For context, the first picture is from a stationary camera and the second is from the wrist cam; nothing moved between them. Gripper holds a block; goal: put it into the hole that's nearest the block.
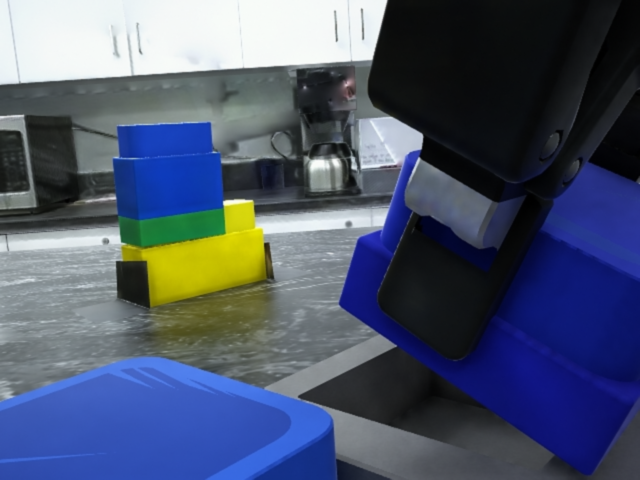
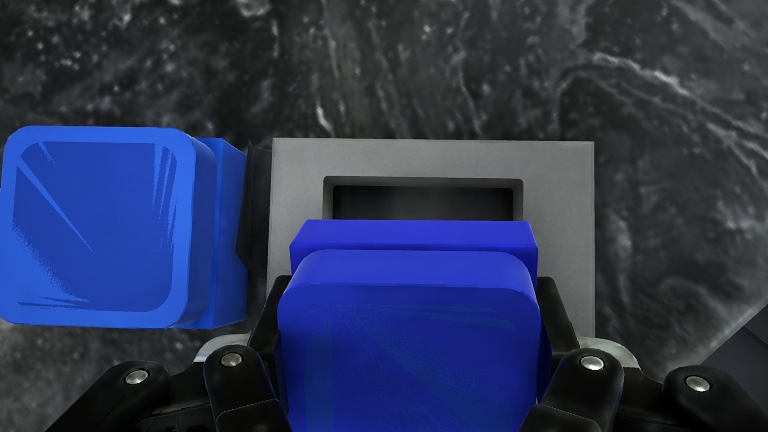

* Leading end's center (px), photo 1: [512, 333]
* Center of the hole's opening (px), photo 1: [469, 381]
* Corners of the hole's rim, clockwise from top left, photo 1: [295, 397], [429, 330], [639, 367], [538, 471]
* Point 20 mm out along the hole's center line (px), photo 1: [467, 308]
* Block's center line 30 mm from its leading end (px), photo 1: [561, 226]
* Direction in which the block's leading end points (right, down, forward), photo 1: [-0.23, 0.86, 0.45]
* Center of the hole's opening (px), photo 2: [420, 277]
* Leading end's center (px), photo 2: [416, 320]
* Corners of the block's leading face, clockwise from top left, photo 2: [303, 218], [530, 220], [520, 415], [317, 407]
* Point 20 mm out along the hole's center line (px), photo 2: [420, 277]
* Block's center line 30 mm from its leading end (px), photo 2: [409, 379]
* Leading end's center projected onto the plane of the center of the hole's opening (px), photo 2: [416, 317]
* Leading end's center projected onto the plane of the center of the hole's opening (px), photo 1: [513, 393]
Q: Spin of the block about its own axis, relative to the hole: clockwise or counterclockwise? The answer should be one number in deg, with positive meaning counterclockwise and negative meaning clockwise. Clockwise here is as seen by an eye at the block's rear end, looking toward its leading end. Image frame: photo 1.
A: 1.0
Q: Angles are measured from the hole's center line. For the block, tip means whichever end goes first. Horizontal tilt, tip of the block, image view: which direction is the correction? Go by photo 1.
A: Right
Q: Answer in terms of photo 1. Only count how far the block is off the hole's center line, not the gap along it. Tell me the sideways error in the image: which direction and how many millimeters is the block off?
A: Right, 11 mm
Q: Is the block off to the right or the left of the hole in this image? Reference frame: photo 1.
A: The right
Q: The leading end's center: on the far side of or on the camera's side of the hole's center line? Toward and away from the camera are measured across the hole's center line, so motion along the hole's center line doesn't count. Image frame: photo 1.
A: Camera's side
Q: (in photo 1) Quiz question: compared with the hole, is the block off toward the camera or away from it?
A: Toward it
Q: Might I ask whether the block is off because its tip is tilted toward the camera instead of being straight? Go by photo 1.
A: No
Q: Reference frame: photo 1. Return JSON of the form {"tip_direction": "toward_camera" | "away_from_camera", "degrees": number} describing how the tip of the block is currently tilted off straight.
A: {"tip_direction": "away_from_camera", "degrees": 13.6}
